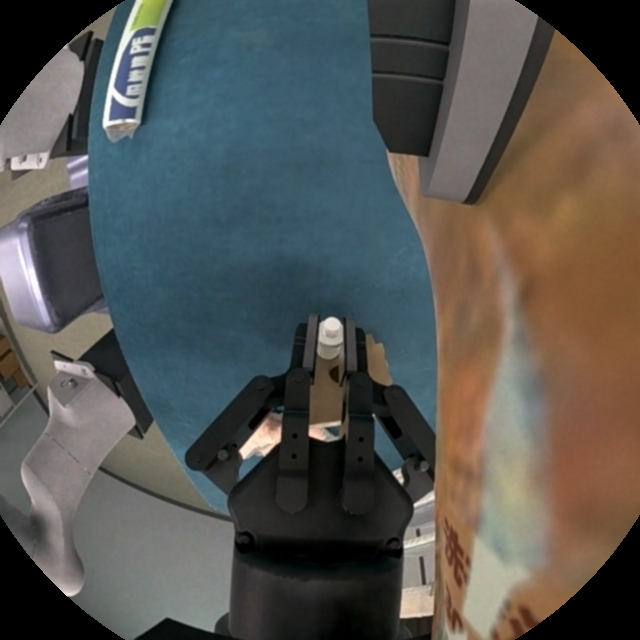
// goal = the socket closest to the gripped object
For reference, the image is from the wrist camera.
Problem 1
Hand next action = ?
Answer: Tilt the gripped object's tail end 4° to the left and 8° nearer to the camera, pivoting on its leading end. Move the gripped object 11 mm to the right and 7 mm nearer to the camera. Then push it straight in.
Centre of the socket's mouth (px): [342, 370]
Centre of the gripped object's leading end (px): [327, 349]
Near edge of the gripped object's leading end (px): [326, 359]
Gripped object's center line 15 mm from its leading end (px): [330, 336]
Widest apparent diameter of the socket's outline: 28 px
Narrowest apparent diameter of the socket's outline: 27 px
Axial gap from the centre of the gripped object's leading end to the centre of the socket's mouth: 17 mm
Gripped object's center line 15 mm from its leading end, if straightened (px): [328, 339]
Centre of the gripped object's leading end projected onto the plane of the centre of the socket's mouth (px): [327, 359]
